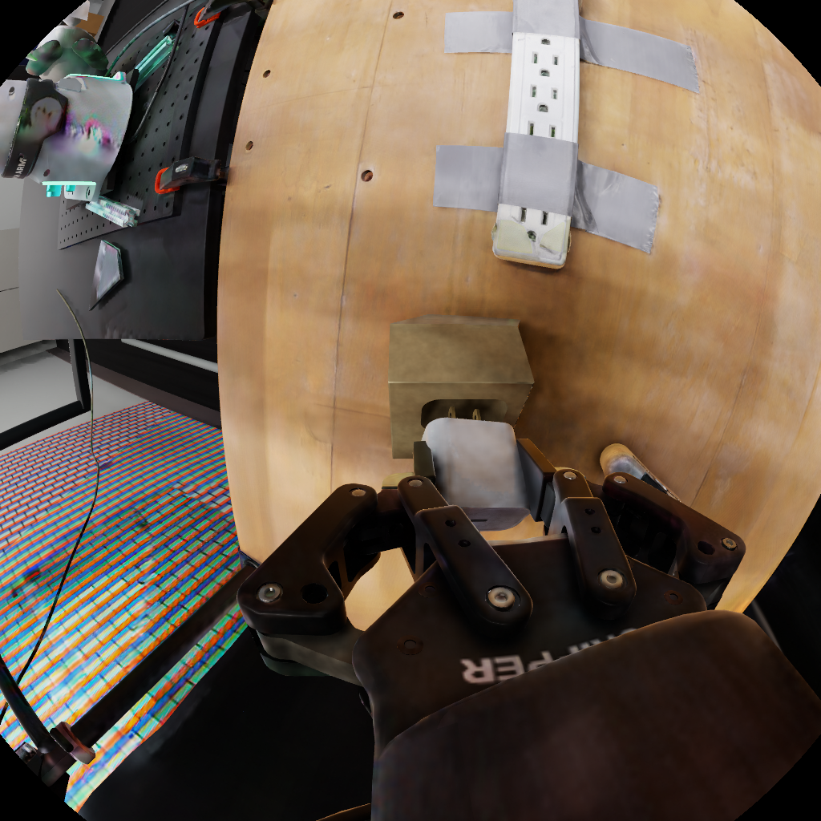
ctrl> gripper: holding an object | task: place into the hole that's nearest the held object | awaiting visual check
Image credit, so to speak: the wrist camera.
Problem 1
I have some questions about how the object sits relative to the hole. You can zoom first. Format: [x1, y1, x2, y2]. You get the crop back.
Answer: [340, 330, 580, 570]
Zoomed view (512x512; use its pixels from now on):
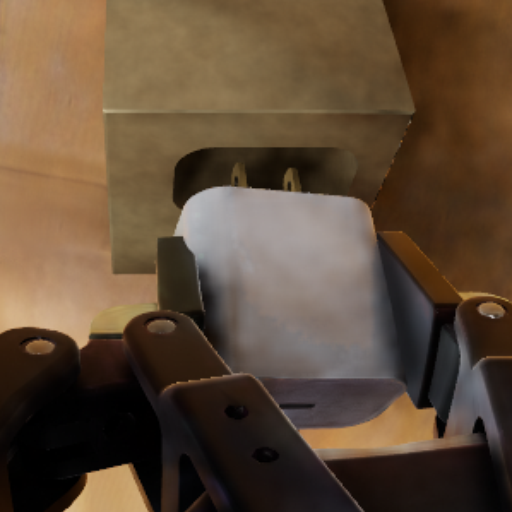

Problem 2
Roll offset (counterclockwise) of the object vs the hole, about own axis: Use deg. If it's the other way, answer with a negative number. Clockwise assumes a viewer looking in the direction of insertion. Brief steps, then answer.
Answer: Across its leading end, its midline runs from (234, 167) to (292, 172)
Matched to the hole, that would run from (233, 170) to (293, 169)
So it's rolled about 9° clockwise
Final answer: -9

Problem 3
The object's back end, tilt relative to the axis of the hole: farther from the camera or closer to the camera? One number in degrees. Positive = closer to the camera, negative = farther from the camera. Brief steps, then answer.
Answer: If it were straight, the object would be seen about 55° from end-on
It's seen about 52° from end-on
Its back end leans 55 - 52 = 3° closer to the camera, so its leading end points farther from the camera
Final answer: 3

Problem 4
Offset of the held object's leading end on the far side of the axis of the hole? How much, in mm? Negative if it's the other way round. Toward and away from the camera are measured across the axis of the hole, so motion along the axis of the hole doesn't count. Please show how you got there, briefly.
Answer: Leading end at (263, 169), hole at (264, 183)
Gap along the axis ≈ 0.4 mm
Pushed straight in, it lands at (263, 168)
Its miss has a component of 15.0 px closer to the camera
Scale that way ≈ 2.39 px/mm
Offset = 15.0 / 2.39 = 6.3 mm
Final answer: -6.3

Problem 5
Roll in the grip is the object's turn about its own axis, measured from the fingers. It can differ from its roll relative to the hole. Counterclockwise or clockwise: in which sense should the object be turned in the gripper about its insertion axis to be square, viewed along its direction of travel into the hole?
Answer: Counterclockwise

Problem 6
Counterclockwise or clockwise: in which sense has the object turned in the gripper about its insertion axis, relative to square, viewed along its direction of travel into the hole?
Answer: Clockwise

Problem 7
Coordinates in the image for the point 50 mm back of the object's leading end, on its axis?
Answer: (290, 369)

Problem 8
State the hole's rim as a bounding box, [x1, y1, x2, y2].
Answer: [172, 147, 357, 215]

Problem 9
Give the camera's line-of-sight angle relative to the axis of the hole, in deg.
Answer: 56°

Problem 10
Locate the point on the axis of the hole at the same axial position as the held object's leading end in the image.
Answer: (264, 184)

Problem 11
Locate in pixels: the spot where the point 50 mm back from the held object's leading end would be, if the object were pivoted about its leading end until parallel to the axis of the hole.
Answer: (285, 375)

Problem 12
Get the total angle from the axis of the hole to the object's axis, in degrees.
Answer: 4°
